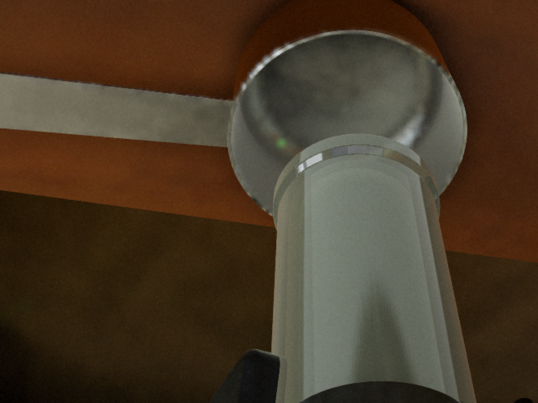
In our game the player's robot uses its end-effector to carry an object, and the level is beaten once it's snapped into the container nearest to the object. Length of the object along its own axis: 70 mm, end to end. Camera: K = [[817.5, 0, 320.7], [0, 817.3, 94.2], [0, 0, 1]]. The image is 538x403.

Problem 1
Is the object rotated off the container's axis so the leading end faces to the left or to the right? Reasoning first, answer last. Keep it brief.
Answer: Leading end at [355, 200]
30 mm back along its center line: [364, 312]
If it were straight, that would be at [369, 303]
The difference has a component of 6.6 px to the left
At about 5.9 px/mm, that's 6.6 / 5.9 = 1.1 mm
Its tail end leans asin(1.1 / 30) = 2° that way, so its leading end points to the right
=> right
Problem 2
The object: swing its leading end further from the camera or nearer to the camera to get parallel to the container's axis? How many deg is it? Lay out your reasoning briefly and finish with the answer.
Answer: If it were straight, the object would be seen about 36° from end-on
It's seen about 39° from end-on
Its tail end leans 39 - 36 = 3° further from the camera, so its leading end points nearer to the camera
=> further, 3 deg
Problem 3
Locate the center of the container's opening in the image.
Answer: [347, 140]
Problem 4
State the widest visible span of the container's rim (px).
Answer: 233 px
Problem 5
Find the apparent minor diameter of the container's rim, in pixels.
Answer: 199 px
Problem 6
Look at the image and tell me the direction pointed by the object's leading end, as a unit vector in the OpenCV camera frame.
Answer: [-0.01, -0.53, 0.85]
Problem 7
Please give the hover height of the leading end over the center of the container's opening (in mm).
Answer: 23.0 mm
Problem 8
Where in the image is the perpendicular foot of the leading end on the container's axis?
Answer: [355, 199]
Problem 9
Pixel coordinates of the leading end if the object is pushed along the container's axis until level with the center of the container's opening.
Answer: [347, 140]
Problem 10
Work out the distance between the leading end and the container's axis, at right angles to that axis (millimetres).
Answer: 0.1 mm
